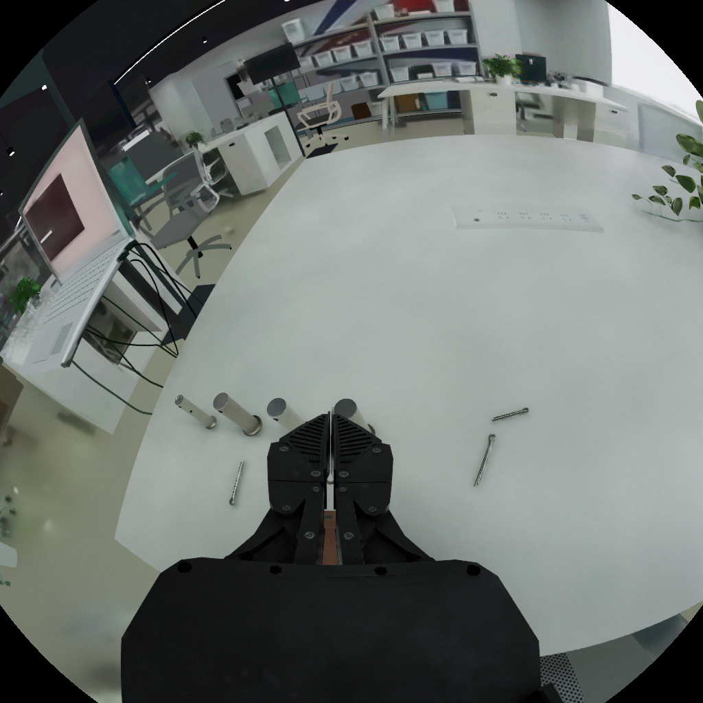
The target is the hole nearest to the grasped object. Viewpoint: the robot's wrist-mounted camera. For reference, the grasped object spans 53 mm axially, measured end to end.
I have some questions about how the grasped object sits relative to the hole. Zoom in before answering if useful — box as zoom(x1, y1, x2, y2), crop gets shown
zoom(260, 450, 380, 570)
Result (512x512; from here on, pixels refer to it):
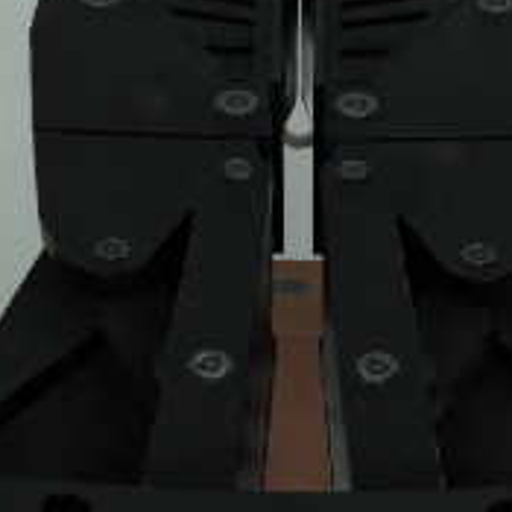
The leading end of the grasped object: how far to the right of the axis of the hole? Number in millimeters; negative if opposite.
+3
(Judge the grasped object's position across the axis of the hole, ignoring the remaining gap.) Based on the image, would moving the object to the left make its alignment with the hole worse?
No
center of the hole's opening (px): (281, 285)
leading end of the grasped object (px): (299, 148)
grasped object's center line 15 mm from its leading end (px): (299, 58)
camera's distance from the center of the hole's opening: 21.8 cm
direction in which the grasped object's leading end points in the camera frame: [-0.01, 0.98, -0.18]
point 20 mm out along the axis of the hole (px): (281, 175)
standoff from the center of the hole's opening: 25 mm
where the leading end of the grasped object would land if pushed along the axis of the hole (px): (299, 287)
